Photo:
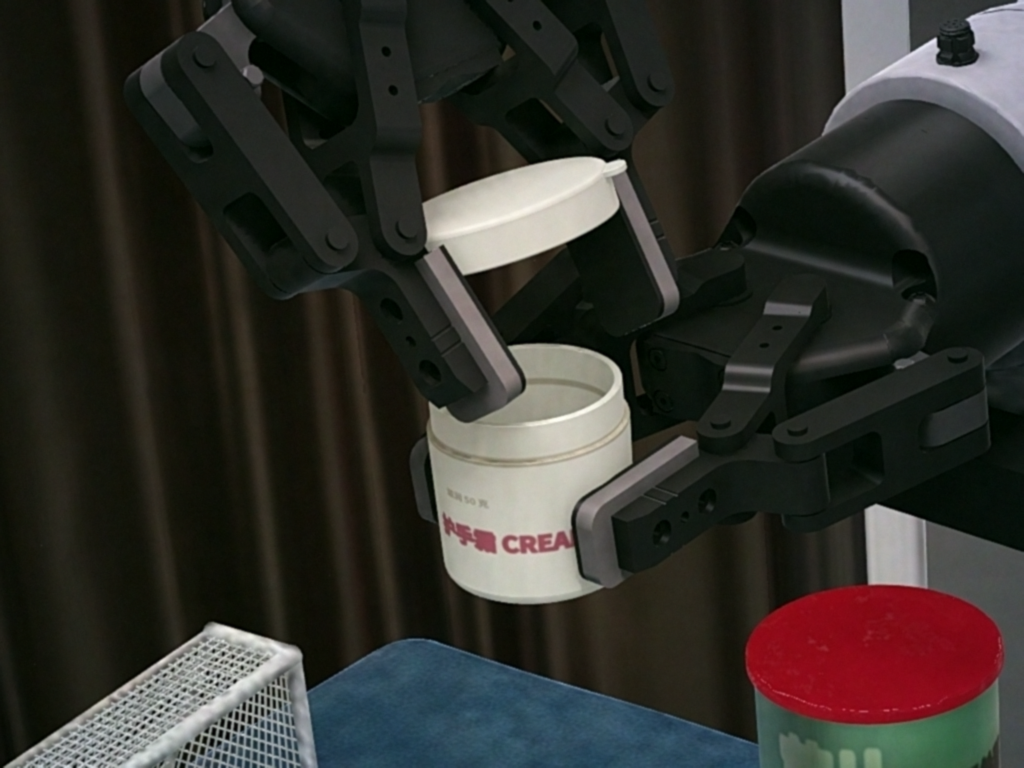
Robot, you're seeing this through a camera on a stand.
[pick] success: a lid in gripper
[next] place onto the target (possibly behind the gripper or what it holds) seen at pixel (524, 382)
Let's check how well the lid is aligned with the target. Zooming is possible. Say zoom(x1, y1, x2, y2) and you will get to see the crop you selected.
zoom(290, 100, 700, 510)
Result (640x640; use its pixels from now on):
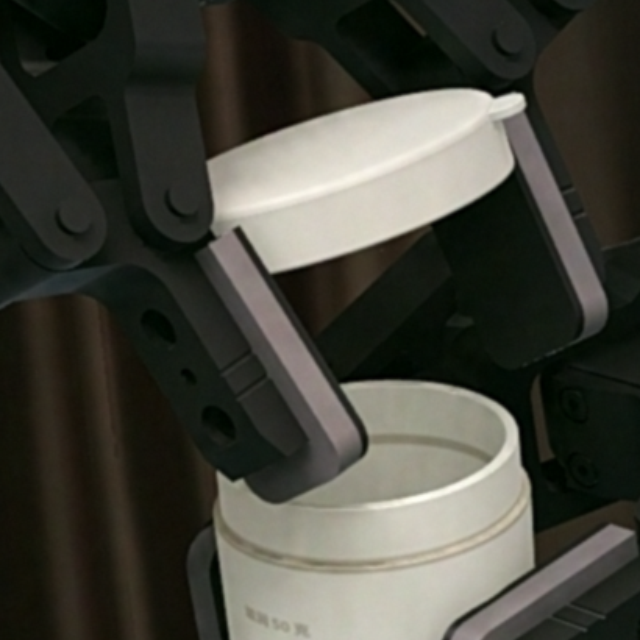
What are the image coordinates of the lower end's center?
(340, 217)
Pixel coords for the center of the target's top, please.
(366, 441)
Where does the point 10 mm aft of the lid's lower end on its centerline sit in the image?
(319, 153)
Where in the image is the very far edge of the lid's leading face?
(343, 180)
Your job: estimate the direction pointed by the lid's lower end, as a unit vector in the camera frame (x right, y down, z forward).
[0.30, 0.92, 0.24]
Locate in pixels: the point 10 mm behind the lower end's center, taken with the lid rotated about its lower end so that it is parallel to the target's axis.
(334, 153)
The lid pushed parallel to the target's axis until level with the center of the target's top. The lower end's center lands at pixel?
(362, 441)
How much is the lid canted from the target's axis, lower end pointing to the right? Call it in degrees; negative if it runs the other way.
11.9
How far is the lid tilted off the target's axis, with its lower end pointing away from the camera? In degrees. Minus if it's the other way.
-10.0
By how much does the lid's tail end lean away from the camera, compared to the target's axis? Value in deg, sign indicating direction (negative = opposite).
10.0
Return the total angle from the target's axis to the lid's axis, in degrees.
15.5°
